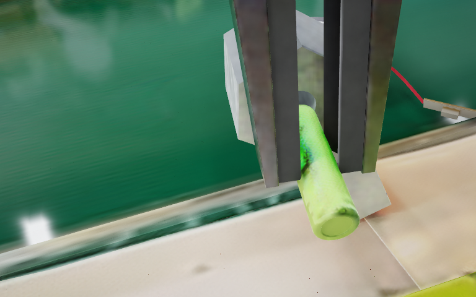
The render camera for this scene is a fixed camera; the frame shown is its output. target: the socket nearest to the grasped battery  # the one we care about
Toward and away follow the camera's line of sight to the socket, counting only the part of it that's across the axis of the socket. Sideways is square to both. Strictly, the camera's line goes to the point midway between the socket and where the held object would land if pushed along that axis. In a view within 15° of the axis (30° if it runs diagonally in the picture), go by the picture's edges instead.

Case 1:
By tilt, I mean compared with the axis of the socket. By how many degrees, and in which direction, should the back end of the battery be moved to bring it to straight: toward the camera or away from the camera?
2°, toward the camera
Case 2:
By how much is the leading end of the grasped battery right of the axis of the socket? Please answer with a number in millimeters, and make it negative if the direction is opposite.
-1.5
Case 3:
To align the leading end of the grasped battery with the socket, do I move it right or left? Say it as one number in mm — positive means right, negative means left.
1.5
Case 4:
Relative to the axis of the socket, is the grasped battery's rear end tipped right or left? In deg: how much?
left, 2 degrees
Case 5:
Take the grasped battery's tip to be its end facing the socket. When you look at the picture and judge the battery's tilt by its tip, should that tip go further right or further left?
The tip should go further left.
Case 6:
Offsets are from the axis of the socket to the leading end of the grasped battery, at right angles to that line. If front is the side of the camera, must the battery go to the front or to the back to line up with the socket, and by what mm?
To the front, 3.8 mm.
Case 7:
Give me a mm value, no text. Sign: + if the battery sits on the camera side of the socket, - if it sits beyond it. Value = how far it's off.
-3.8
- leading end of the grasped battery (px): x=297, y=118
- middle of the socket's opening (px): x=296, y=107
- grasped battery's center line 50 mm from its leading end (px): x=335, y=222
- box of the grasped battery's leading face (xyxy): [278, 103, 315, 132]
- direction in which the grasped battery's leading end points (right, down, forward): [-0.14, -0.68, 0.72]
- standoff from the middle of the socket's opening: 1.6 mm
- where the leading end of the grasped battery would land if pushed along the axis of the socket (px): x=295, y=116
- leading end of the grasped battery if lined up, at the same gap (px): x=297, y=110
